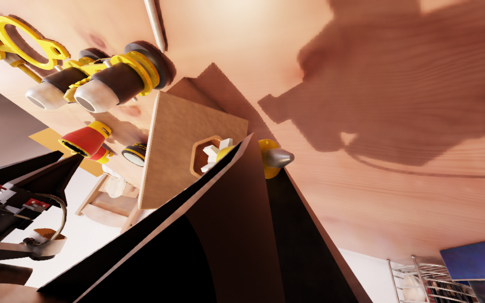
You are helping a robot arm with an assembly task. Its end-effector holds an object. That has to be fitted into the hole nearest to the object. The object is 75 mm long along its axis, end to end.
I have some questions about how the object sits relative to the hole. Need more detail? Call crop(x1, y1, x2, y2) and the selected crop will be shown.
crop(170, 70, 340, 240)
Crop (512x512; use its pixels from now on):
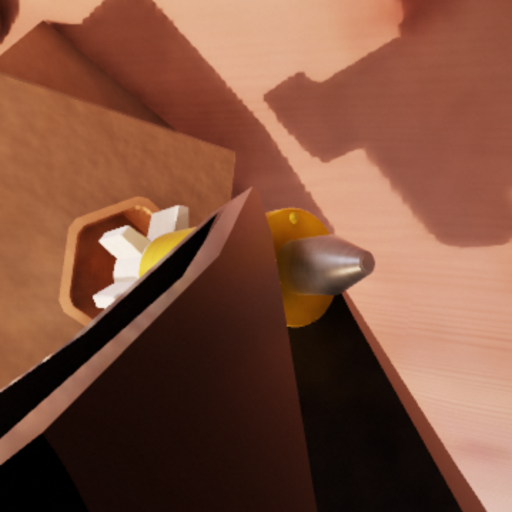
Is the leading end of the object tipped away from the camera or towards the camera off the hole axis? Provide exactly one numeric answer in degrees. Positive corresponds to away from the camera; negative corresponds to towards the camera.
5
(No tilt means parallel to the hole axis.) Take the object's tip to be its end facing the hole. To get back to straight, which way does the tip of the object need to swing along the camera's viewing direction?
Toward the camera
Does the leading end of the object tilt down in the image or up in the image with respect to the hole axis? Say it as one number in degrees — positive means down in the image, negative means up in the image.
2
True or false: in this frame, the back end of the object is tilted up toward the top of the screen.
True
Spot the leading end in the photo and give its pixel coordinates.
[149, 275]
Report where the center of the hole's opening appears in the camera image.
[133, 271]
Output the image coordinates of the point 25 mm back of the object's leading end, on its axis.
[192, 272]
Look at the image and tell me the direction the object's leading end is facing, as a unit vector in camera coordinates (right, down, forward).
[-0.52, 0.08, 0.85]
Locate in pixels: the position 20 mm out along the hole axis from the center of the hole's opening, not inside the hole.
[167, 273]
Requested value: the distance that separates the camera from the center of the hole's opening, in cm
13.6 cm
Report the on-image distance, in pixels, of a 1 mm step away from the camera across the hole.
3.1
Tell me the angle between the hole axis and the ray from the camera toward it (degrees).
26
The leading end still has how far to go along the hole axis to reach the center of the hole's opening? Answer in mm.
10.7 mm
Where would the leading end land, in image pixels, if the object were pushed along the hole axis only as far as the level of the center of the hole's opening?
[132, 274]
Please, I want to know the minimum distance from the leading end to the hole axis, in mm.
0.7
